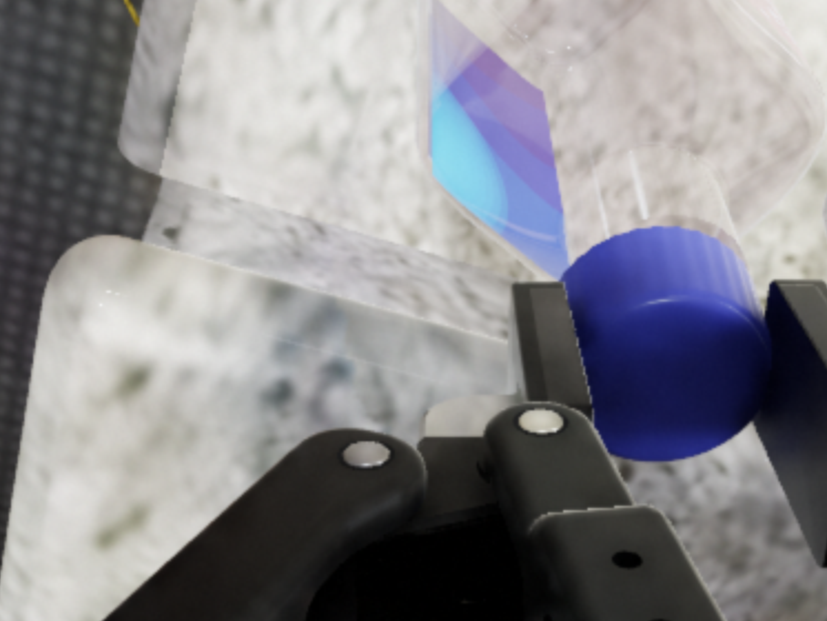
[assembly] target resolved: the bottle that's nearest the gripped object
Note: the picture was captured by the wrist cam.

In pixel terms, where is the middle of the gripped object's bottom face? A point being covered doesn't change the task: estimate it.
(650, 317)
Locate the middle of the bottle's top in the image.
(661, 291)
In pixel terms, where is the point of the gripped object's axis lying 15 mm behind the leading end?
(665, 378)
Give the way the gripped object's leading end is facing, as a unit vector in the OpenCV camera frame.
[0.00, -0.64, 0.77]
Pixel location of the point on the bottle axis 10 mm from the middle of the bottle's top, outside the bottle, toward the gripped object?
(671, 330)
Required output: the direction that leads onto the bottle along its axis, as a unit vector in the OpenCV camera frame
[0.00, -0.64, 0.77]
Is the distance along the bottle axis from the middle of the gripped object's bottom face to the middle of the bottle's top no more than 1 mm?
no
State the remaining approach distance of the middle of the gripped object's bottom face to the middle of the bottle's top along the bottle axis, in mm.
3 mm
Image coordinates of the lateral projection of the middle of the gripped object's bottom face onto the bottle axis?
(664, 301)
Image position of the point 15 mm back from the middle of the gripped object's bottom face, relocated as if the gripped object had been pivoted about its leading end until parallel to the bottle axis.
(665, 378)
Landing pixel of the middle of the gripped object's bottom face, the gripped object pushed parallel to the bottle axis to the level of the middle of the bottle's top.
(648, 306)
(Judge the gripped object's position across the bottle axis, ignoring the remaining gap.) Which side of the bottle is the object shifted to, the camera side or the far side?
The far side, 2 mm.
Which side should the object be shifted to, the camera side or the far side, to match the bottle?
The camera side, 2 mm.
